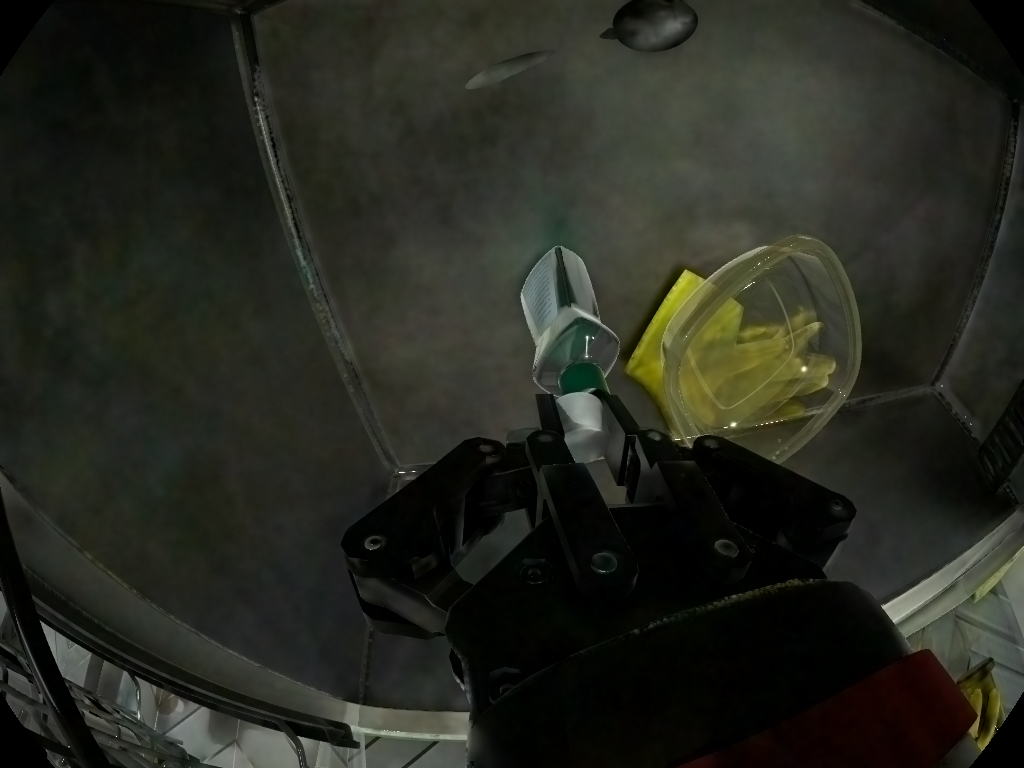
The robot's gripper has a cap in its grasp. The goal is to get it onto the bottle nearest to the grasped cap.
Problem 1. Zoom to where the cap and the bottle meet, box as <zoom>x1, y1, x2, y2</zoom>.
<zoom>520, 370, 650, 500</zoom>
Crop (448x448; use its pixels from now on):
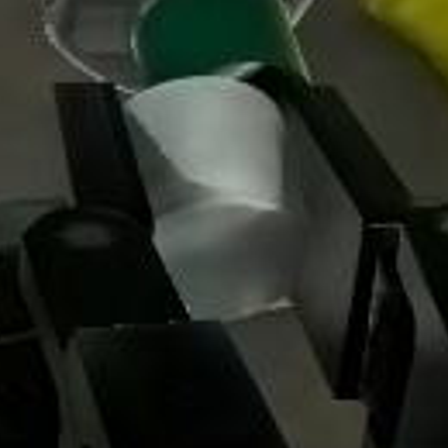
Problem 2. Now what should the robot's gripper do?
Swing the cap's rear end 4° towards the camera, pivoting on its leading end. Shift the cap 6.0 mm right and 2.4 mm away from the camera. Then push it straight on.
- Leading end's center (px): [190, 144]
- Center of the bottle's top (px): [236, 120]
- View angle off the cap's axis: 49°
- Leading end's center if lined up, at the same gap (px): [242, 145]
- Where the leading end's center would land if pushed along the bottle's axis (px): [184, 119]
